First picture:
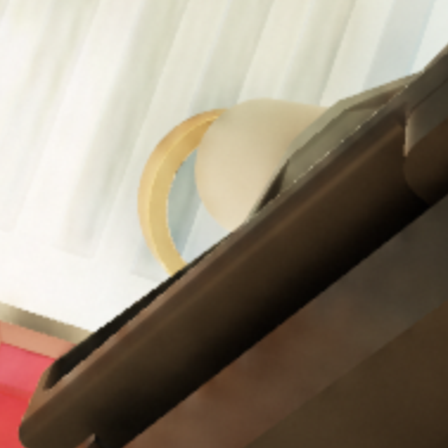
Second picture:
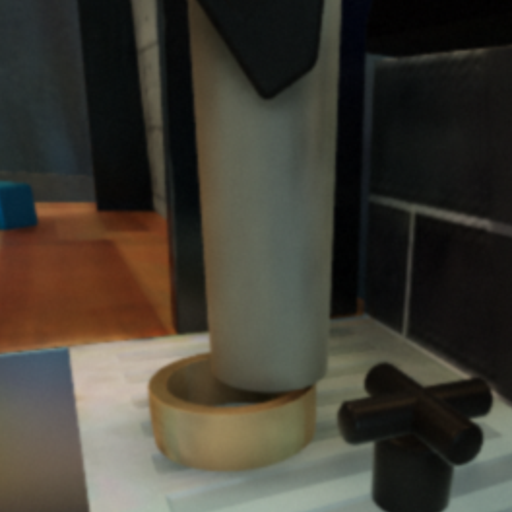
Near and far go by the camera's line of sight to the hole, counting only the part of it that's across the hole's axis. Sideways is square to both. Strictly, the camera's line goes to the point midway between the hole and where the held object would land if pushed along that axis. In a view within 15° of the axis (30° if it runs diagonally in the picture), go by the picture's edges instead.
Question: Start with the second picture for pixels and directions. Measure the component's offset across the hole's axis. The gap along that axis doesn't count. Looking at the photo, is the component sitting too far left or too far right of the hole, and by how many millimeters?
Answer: Too far right, 9 mm
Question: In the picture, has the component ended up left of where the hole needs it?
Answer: No
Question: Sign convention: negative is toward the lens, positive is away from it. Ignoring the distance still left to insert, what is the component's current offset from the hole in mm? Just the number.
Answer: 2
